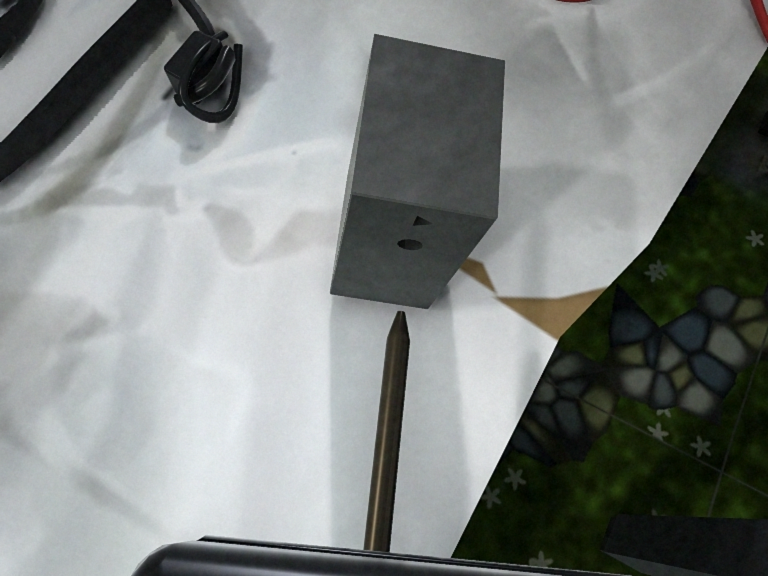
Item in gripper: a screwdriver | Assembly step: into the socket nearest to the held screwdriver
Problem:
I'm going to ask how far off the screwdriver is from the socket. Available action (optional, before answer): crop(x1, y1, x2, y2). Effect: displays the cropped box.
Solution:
crop(310, 170, 560, 420)
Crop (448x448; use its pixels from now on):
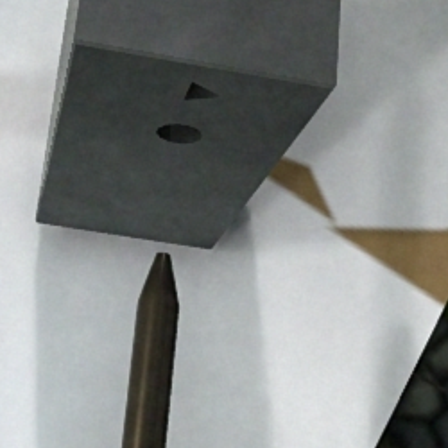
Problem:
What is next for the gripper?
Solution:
Tilt the screwdriver's tail end 3 degrees towards the camera, pivoting on its leading end. Move the screwdriver 0.5 mm right and 2.2 mm away from the camera. Then slide it straight in.
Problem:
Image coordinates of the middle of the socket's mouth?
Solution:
(179, 134)
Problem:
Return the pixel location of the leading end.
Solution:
(163, 254)
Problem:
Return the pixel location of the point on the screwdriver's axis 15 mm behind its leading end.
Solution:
(151, 364)
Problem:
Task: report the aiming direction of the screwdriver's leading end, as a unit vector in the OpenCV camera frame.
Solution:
[0.11, -0.95, 0.30]
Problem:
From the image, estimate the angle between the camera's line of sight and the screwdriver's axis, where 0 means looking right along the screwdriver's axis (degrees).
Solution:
75
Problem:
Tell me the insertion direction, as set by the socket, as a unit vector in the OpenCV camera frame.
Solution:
[0.11, -0.93, 0.35]
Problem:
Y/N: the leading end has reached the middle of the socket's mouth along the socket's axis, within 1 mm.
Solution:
No
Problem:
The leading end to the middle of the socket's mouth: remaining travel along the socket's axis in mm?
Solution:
18.9 mm
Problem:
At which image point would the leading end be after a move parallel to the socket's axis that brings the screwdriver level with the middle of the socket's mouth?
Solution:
(176, 127)
